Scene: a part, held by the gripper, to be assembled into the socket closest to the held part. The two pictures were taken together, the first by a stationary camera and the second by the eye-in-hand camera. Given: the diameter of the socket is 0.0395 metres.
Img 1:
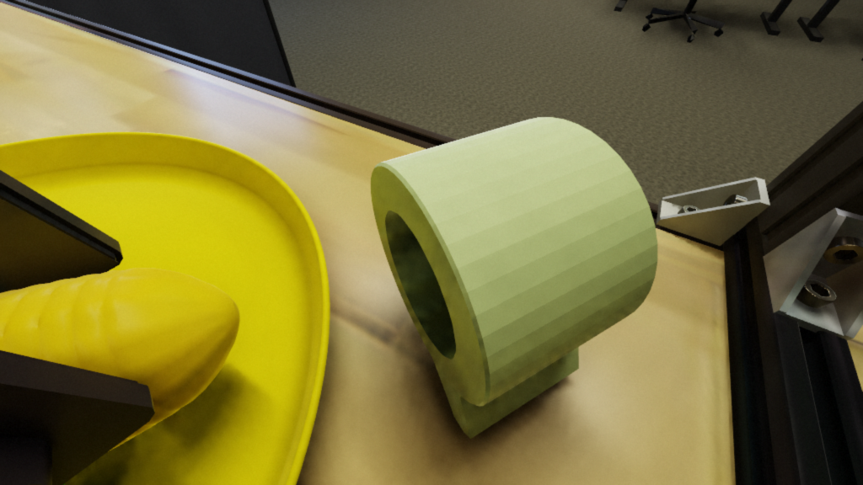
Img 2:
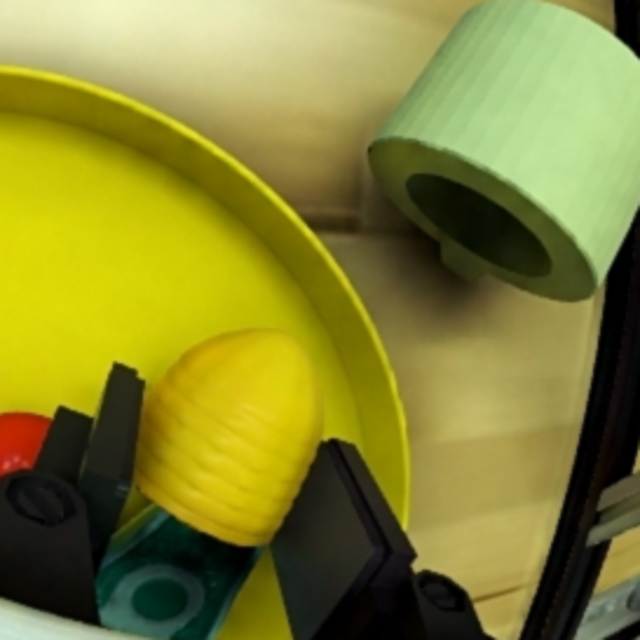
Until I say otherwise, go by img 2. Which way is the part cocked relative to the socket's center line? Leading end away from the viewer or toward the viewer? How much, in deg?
Away, 3 deg
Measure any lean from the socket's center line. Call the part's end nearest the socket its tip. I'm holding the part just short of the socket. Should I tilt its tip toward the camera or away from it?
Toward the camera.
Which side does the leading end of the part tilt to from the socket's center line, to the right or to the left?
Left
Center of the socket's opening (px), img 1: (415, 284)
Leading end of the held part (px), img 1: (236, 308)
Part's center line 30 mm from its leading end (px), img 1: (91, 362)
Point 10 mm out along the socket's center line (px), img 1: (378, 300)
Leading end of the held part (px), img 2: (290, 334)
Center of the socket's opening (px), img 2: (477, 227)
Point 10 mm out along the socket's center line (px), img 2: (455, 263)
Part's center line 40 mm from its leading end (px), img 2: (196, 485)
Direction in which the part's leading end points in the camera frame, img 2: [0.53, -0.84, 0.12]
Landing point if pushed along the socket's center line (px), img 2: (401, 174)
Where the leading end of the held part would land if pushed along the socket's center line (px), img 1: (388, 249)
